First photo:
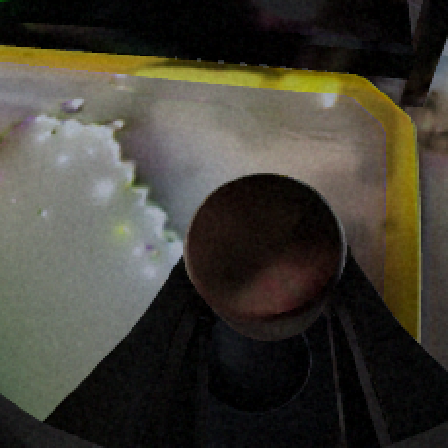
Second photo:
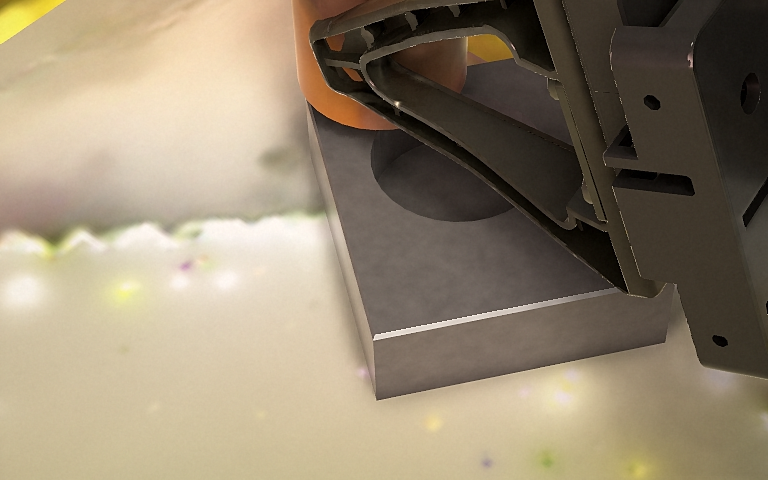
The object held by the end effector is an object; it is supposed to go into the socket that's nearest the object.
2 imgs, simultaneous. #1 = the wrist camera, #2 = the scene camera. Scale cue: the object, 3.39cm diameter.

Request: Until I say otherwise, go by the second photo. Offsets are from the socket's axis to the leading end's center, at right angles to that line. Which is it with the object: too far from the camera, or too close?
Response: Too far from the camera, 17.0 mm.

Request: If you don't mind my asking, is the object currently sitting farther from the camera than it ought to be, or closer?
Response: farther

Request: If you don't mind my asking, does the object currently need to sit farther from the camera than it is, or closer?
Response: closer

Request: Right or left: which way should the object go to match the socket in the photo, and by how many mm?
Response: Right, 14.8 mm
